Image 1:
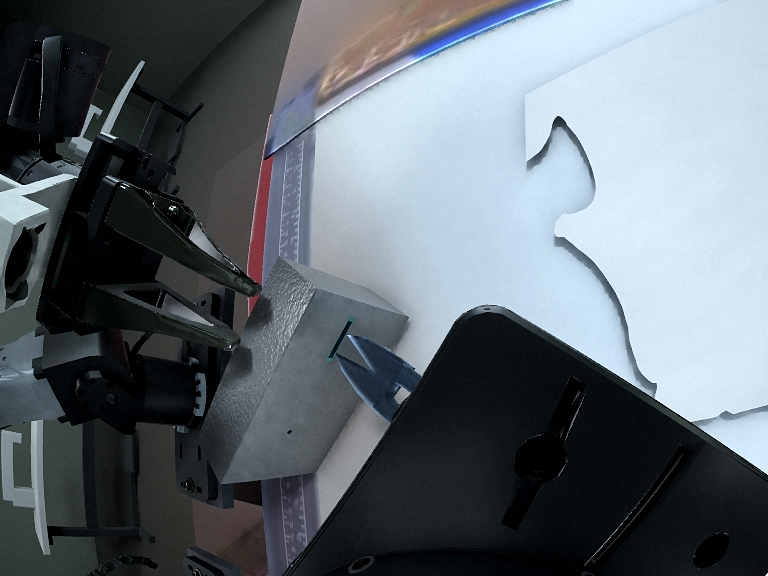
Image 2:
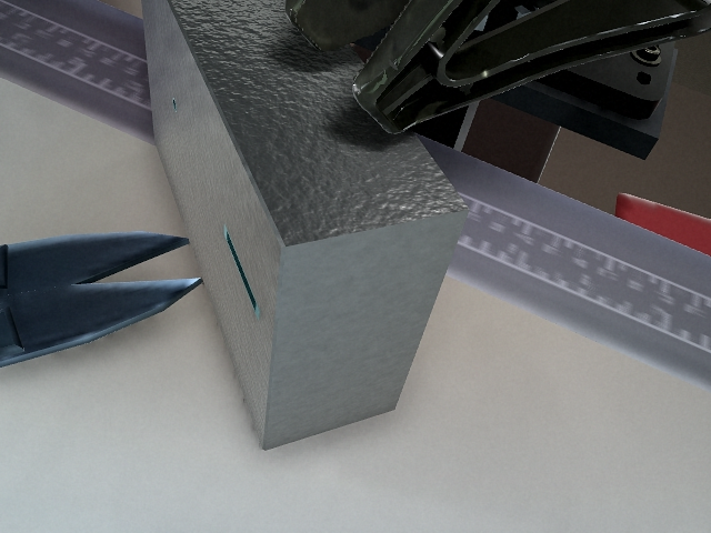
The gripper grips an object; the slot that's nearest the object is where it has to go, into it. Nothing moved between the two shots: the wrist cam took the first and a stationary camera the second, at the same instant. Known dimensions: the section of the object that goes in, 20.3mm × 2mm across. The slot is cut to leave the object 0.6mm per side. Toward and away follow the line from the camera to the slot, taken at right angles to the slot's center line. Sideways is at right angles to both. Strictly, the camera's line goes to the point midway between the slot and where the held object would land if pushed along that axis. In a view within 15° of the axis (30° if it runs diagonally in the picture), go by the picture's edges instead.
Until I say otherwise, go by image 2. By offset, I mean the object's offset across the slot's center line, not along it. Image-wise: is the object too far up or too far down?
Too far up
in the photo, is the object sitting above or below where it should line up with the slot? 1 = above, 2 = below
1
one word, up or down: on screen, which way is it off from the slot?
up
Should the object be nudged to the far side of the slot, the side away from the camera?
Yes
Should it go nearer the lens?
No
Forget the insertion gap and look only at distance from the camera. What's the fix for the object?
Move it away from the camera.
